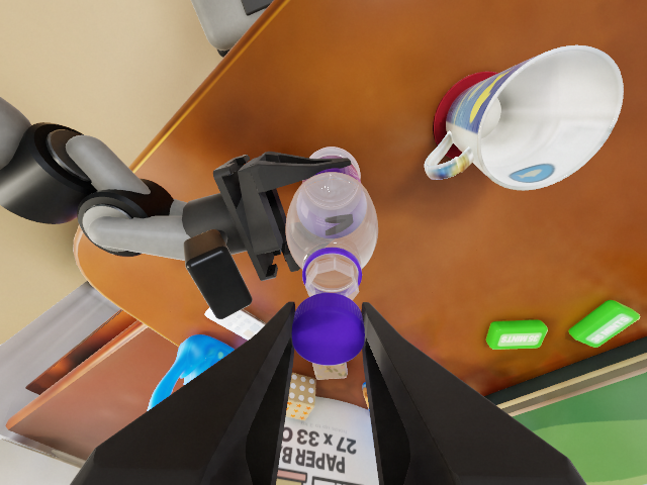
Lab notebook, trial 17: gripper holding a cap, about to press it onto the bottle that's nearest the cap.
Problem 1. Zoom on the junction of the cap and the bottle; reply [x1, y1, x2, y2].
[280, 250, 410, 380]
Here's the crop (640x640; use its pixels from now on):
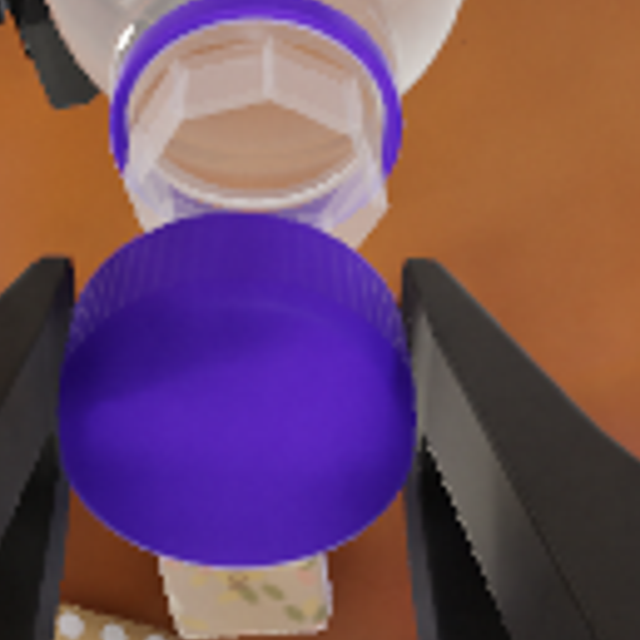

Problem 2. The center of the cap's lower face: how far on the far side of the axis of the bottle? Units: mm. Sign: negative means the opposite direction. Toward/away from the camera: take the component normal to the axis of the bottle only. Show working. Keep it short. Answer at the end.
Leading end at (236, 348), bottle at (256, 196)
Gap along the axis ≈ 11.1 mm
Pushed straight on, it lands at (237, 262)
Its miss has a component of 65.7 px further from the camera
Scale that way ≈ 8.23 px/mm
Offset = 65.7 / 8.23 = 8.0 mm
Answer: 8.0
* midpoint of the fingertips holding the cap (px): (237, 311)
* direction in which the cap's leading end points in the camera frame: [0.02, -0.42, 0.91]
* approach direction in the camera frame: [0.03, -0.48, 0.88]
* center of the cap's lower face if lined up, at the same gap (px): (256, 280)
